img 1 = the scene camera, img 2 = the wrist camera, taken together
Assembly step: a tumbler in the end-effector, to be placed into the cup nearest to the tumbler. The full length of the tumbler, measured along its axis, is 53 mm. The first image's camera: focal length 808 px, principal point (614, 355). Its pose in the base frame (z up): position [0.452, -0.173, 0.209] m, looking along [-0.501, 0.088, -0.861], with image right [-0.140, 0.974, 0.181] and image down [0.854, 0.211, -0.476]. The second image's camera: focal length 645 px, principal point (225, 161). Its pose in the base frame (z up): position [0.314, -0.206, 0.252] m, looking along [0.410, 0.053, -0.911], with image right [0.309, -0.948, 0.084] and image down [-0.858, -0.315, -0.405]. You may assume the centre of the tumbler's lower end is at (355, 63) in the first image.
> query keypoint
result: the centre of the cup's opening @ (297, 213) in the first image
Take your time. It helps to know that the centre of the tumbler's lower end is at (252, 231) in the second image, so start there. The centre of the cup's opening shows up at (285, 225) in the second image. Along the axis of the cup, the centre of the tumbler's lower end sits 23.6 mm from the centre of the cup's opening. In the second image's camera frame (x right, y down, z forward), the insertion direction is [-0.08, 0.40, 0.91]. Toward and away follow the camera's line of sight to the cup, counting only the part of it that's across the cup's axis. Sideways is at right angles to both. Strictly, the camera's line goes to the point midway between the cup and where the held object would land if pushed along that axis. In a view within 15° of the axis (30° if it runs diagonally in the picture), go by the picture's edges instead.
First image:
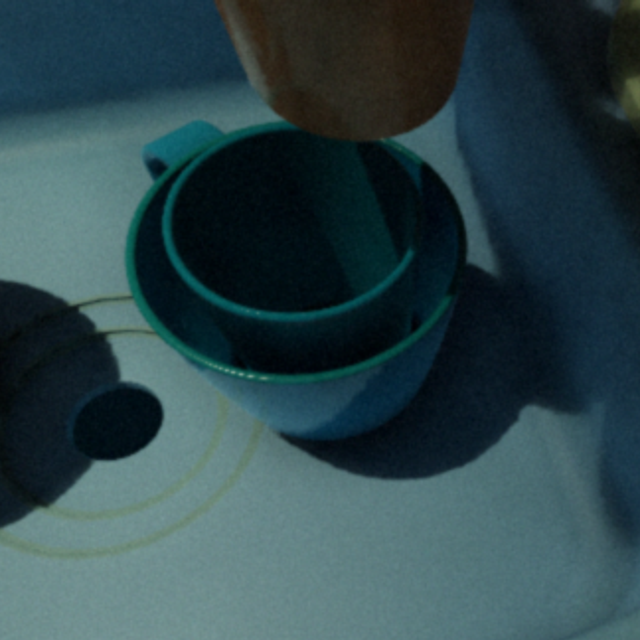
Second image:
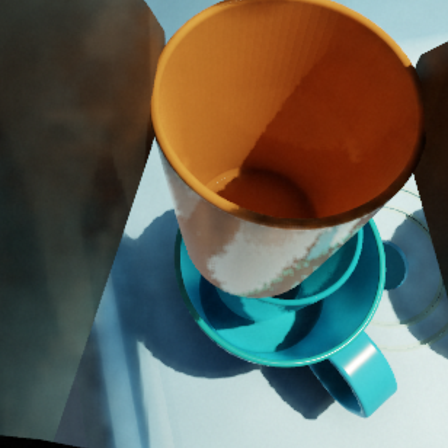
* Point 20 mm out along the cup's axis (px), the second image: (300, 198)
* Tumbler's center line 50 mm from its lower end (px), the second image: (287, 106)
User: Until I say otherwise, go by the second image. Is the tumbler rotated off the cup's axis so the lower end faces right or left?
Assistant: Right
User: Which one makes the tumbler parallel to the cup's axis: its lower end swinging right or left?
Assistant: Left
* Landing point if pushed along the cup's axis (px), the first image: (368, 169)
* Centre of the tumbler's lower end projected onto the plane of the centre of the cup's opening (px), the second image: (241, 259)
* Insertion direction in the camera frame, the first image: [-0.18, 0.48, 0.86]
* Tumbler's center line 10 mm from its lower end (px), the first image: (349, 10)
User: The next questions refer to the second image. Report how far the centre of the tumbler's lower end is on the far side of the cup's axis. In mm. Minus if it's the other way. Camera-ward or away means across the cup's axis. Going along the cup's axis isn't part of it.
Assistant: -13.4
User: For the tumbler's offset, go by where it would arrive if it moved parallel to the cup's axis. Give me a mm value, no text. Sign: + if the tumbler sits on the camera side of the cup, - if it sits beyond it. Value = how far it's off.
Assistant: 13.4
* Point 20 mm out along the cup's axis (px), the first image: (276, 127)
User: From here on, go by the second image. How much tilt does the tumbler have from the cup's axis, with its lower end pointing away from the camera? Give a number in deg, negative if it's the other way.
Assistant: -3
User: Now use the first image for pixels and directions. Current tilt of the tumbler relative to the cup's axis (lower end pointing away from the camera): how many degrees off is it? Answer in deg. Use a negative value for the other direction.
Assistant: 4
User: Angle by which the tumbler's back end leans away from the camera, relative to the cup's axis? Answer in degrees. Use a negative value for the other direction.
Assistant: -4
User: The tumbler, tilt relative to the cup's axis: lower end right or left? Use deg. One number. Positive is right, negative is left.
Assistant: -1
